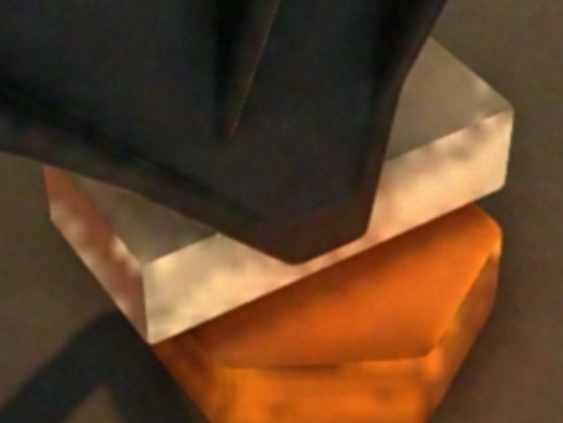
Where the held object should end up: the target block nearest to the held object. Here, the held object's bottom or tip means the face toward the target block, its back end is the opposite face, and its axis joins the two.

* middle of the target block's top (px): (312,238)
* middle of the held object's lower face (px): (279,205)
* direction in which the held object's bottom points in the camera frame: [0.02, 0.70, 0.71]
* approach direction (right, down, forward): [0.04, 0.70, 0.71]
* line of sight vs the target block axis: 47°
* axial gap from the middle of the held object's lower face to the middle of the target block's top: 3.0 mm
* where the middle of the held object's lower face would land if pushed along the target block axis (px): (280,221)

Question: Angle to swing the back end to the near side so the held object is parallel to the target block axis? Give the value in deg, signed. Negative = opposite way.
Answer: 0

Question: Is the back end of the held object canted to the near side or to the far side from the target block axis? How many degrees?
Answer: 0°

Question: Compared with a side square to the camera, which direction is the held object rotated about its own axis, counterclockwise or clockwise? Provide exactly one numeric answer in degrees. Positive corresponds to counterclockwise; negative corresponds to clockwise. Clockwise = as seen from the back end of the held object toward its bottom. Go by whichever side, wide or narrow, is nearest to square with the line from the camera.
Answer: +32

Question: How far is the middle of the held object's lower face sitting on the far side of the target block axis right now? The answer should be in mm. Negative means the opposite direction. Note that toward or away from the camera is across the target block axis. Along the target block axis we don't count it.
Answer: +3.6

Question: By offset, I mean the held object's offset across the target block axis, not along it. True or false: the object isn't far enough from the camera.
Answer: False

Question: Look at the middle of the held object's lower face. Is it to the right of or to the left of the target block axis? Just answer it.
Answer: left

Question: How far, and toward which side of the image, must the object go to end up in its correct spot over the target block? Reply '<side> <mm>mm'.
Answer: right 4.6mm

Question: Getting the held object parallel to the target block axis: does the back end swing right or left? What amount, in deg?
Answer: 1° left
